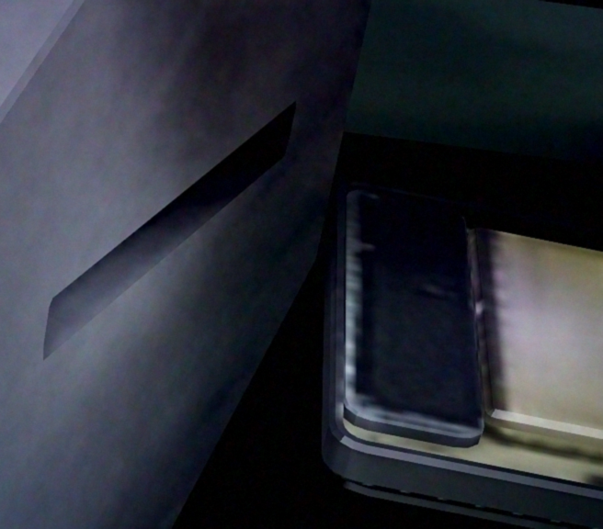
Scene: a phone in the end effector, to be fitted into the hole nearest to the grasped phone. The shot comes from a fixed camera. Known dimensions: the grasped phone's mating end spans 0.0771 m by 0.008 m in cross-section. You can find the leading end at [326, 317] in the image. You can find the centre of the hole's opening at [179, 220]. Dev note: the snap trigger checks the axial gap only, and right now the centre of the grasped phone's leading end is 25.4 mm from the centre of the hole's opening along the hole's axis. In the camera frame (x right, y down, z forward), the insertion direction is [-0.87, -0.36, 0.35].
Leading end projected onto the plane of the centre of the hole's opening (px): [177, 256]

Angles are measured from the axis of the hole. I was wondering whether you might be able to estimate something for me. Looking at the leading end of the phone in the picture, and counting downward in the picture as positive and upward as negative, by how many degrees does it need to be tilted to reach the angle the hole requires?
-11°

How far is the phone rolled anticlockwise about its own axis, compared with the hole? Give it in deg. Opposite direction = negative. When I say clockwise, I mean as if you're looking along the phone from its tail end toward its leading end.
-1

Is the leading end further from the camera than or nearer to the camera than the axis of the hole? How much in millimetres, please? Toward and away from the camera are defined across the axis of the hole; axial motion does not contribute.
5.4 mm further

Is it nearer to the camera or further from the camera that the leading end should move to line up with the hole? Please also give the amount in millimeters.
5.4 mm nearer
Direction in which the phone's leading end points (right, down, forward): [-0.98, -0.19, -0.02]
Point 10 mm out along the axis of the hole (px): [238, 243]
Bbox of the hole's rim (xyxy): [40, 99, 297, 362]

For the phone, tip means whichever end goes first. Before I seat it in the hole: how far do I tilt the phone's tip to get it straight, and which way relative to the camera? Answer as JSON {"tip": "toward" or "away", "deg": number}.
{"tip": "away", "deg": 22}

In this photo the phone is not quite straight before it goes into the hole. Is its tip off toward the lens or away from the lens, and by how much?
Toward the lens, 22°
